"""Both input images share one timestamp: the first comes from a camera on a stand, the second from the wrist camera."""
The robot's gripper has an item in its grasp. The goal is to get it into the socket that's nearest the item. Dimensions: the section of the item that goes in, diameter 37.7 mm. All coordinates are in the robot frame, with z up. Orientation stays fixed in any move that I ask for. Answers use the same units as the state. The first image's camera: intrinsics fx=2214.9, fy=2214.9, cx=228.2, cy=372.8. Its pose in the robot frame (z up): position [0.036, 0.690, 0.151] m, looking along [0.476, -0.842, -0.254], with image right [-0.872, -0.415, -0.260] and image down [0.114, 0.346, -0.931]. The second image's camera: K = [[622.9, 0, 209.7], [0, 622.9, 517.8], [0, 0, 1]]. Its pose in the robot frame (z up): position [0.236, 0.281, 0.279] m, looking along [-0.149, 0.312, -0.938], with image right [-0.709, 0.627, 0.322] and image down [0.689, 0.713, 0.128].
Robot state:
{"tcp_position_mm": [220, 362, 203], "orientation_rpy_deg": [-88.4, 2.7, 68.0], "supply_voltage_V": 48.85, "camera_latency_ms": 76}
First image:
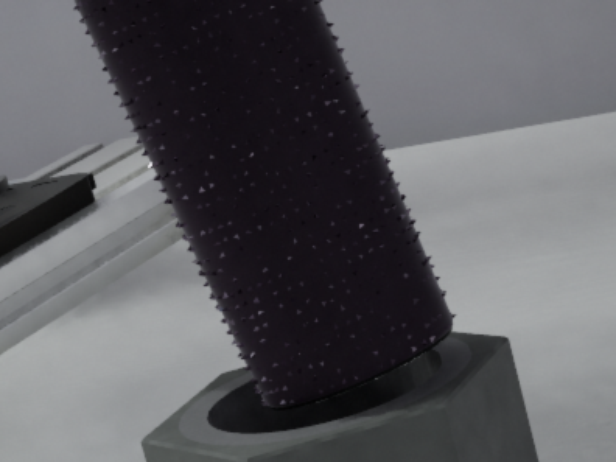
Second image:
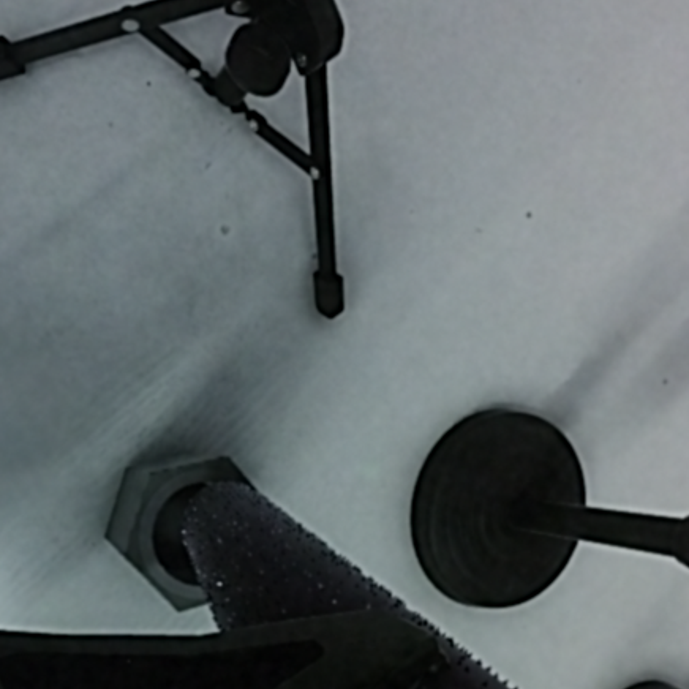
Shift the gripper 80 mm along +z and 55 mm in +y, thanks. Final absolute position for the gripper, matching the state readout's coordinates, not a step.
[220, 417, 283]
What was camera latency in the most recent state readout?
76 ms
